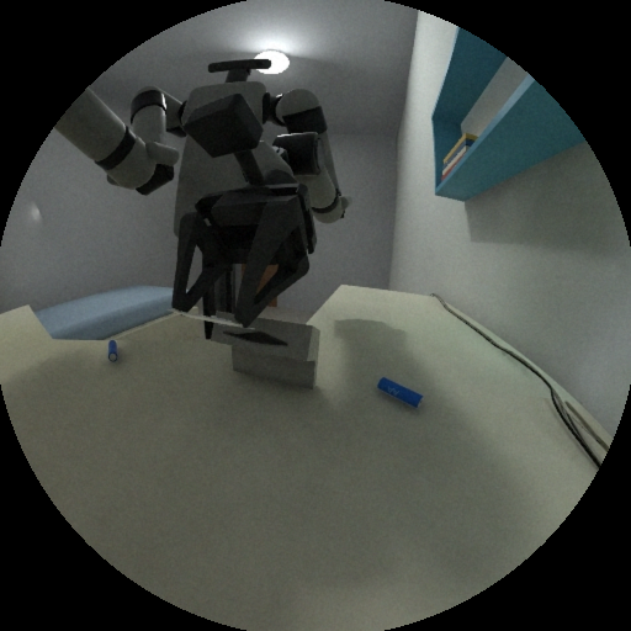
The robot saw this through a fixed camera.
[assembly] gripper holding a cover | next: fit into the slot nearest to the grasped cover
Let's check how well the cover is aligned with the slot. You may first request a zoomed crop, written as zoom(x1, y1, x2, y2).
zoom(150, 250, 310, 410)
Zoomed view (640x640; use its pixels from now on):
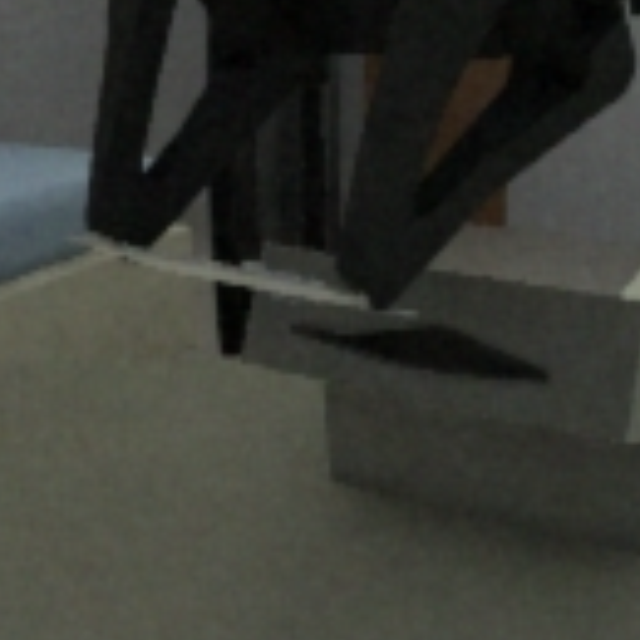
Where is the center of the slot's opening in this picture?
(411, 343)
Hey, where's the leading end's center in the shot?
(297, 290)
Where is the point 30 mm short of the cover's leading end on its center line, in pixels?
(200, 260)
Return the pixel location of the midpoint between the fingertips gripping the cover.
(219, 270)
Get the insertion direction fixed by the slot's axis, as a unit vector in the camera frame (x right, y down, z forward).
[0.18, 0.18, 0.97]
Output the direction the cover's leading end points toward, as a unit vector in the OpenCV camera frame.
[0.17, 0.19, 0.97]
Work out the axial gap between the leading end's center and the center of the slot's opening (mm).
29.2 mm
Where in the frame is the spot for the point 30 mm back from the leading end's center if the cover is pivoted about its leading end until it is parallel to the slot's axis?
(199, 261)
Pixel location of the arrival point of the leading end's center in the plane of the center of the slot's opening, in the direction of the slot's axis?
(369, 310)
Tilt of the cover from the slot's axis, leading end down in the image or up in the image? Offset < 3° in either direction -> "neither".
neither
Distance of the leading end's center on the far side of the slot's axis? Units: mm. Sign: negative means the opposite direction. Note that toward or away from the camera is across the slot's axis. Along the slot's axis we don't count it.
11.9
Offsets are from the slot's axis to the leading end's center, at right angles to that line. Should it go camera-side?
Yes.
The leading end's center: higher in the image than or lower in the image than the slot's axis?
Higher
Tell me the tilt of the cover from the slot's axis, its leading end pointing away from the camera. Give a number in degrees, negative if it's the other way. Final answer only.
0.3
